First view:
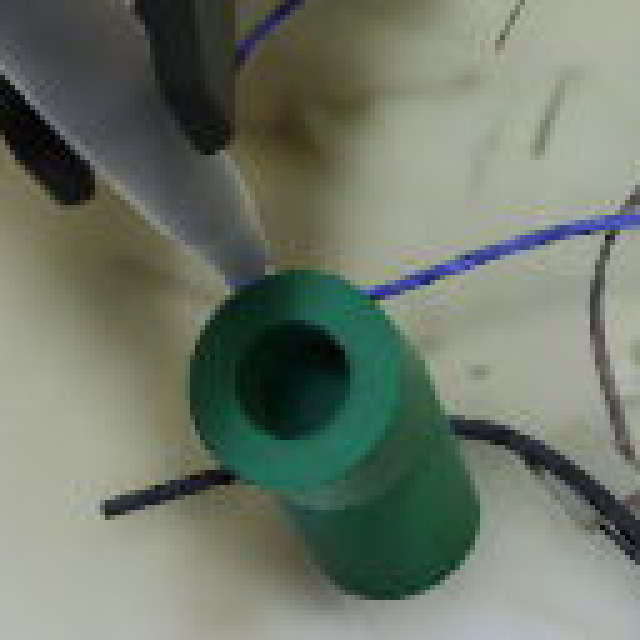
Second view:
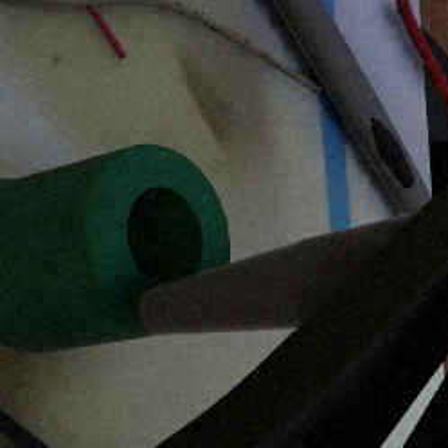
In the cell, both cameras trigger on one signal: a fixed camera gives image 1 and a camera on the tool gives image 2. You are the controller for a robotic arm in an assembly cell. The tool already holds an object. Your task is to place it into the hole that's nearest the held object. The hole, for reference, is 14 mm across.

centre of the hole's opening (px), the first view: (291, 380)
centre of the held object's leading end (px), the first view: (246, 259)
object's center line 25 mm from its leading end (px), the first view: (195, 196)
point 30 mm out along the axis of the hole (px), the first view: (229, 337)
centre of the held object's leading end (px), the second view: (156, 311)
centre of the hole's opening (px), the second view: (167, 236)
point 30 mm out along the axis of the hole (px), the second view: (349, 196)
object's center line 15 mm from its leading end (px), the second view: (248, 295)
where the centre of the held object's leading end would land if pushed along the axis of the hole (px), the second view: (120, 318)
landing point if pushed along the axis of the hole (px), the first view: (258, 269)

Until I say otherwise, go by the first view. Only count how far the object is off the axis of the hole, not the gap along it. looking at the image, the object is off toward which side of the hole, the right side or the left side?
the left side

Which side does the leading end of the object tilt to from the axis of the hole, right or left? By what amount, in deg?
2° left

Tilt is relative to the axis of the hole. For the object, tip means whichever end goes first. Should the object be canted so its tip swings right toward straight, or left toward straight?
Right

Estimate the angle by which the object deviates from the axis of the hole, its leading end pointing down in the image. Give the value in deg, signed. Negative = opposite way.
3

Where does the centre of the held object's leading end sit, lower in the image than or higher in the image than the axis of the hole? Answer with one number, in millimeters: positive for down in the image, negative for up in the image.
-13.4

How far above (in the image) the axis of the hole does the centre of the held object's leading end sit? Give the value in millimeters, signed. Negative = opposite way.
13.4

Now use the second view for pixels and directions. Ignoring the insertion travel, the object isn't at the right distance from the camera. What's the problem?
It's too close to the camera.

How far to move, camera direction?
10.5 mm away from the camera.

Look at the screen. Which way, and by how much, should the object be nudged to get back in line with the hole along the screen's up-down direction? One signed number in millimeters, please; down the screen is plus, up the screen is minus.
-9.3 mm

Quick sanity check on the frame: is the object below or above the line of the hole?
Below
